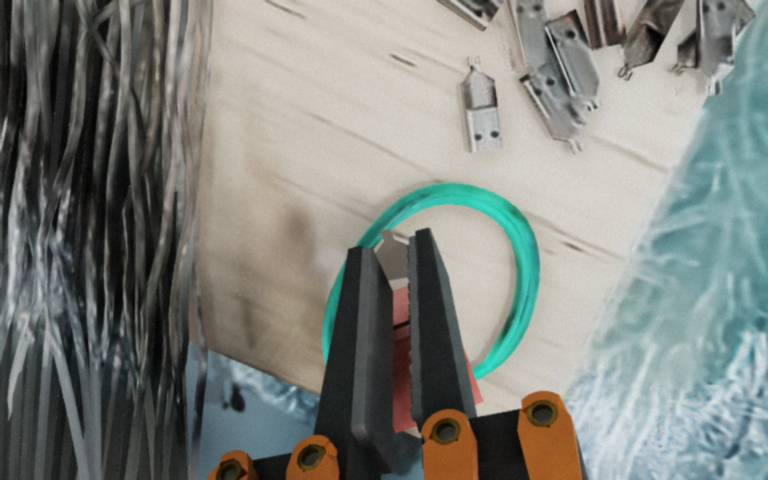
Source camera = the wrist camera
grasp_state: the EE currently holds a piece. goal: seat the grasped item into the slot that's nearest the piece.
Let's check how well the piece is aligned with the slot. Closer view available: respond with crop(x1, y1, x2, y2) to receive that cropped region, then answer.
crop(350, 160, 520, 330)
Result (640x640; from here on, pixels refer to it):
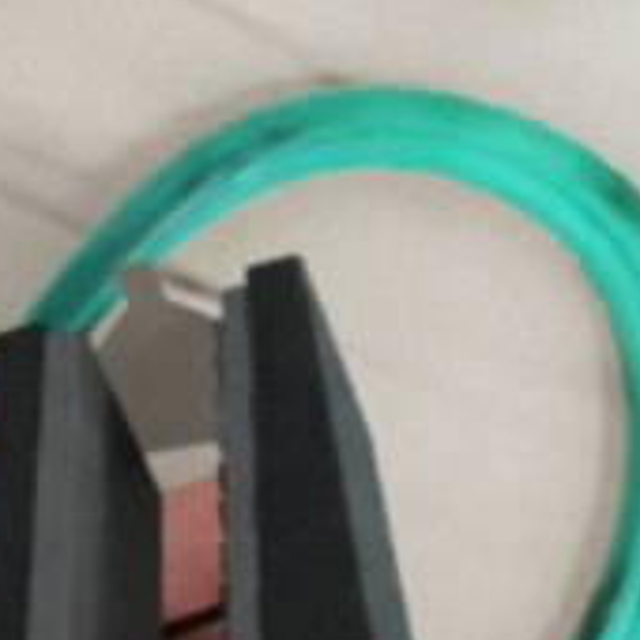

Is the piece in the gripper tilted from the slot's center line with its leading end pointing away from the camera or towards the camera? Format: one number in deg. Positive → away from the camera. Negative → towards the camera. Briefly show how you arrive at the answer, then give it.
If it were straight, the piece would be seen about 78° from end-on
It's seen about 53° from end-on
Its rear end leans 78 - 53 = 25° towards the camera, so its leading end points away from the camera
Final answer: 25

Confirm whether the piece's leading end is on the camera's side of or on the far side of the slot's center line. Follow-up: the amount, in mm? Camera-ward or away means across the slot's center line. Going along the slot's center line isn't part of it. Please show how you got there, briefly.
Leading end at (204, 456), slot at (232, 607)
Gap along the axis ≈ 13.2 mm
Pushed straight in, it lands at (260, 604)
Its miss has a component of 6.7 px towards the camera
Scale that way ≈ 3.29 px/mm
Offset = 6.7 / 3.29 = 2.0 mm
Final answer: camera's side, 2.0 mm

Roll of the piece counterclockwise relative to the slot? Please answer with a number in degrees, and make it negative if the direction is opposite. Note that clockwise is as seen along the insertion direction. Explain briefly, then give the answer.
Across its leading end, its midline runs from (134, 469) to (276, 444)
Matched to the slot, that would run from (135, 483) to (274, 429)
So it's rolled about 18° clockwise
Final answer: -18

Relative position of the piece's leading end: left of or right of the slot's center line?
right
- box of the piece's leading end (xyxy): [131, 428, 277, 485]
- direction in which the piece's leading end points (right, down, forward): [0.33, 0.77, 0.55]
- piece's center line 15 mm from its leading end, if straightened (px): (140, 286)
